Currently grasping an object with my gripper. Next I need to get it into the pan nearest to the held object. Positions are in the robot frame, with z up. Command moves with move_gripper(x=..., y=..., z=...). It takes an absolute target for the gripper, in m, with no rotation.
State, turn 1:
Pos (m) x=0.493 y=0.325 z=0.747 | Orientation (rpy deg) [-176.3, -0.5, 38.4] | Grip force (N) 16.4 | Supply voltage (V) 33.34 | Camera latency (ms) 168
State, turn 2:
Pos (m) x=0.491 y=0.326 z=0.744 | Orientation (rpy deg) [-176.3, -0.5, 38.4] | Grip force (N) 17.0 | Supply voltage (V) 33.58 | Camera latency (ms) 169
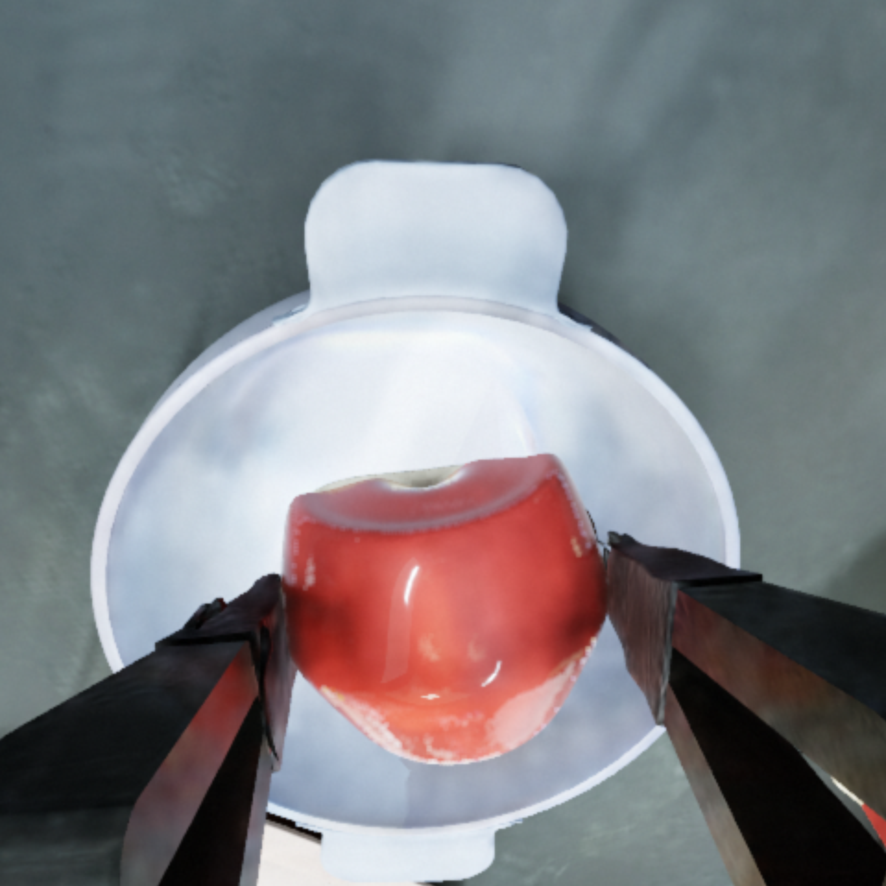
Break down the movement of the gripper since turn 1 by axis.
x=-0.002 y=0.001 z=-0.003
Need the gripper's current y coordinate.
0.326
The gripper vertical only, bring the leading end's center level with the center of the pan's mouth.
move_gripper(x=0.491, y=0.326, z=0.730)
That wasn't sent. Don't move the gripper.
move_gripper(x=0.491, y=0.326, z=0.744)
